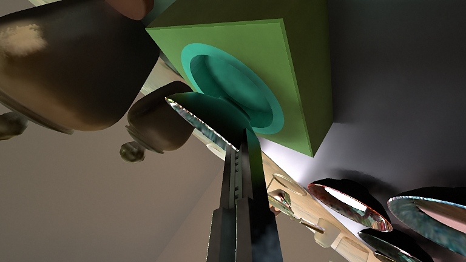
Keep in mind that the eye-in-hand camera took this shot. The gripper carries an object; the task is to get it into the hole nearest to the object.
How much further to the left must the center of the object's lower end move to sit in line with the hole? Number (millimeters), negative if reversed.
9

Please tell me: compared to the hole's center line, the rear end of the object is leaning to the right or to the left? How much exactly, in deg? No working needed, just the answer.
Left, 1 deg

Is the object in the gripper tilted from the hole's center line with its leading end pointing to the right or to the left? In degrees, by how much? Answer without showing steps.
Right, 1 deg

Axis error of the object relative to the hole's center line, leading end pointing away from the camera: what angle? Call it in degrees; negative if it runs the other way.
-7
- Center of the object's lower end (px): [235, 109]
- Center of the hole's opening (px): [229, 96]
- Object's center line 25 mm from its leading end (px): [214, 135]
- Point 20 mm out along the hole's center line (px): [213, 116]
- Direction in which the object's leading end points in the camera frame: [0.61, -0.78, 0.16]
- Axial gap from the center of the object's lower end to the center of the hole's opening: 4 mm
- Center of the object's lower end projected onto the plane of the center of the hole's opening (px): [238, 105]
